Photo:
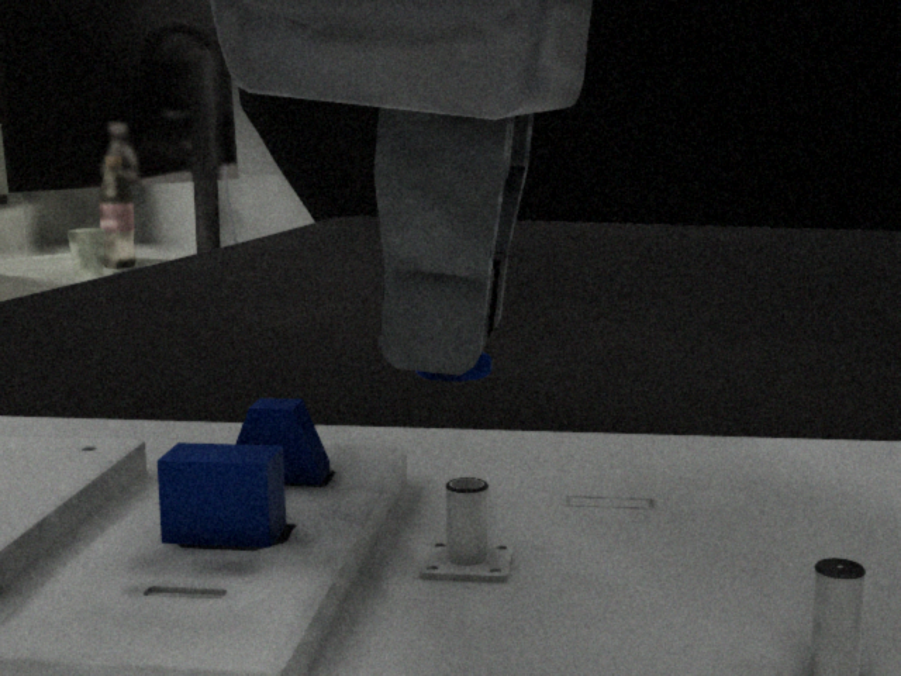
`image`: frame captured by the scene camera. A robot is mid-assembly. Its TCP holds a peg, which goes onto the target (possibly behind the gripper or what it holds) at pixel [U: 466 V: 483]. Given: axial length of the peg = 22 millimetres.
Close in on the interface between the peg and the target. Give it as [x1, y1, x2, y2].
[340, 300, 570, 530]
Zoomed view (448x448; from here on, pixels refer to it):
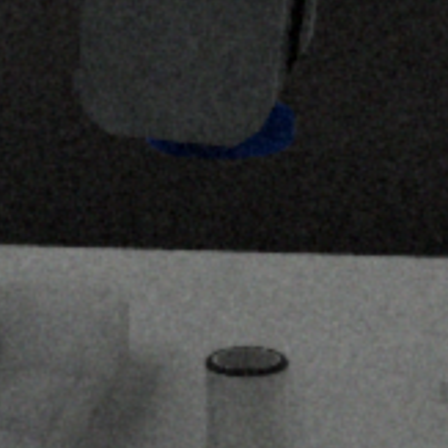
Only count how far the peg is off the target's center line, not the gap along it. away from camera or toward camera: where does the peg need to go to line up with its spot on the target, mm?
away from camera, 2 mm
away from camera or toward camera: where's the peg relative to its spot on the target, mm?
toward camera, 2 mm
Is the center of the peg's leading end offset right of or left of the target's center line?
Left
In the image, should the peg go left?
No
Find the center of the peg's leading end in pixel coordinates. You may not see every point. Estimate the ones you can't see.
(220, 143)
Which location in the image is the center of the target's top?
(246, 358)
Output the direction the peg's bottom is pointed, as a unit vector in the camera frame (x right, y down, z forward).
[0.00, 0.98, 0.19]
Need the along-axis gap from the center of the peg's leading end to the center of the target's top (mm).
23 mm
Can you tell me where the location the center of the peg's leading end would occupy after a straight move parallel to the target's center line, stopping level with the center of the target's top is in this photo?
(221, 364)
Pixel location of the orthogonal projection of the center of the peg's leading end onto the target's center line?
(246, 139)
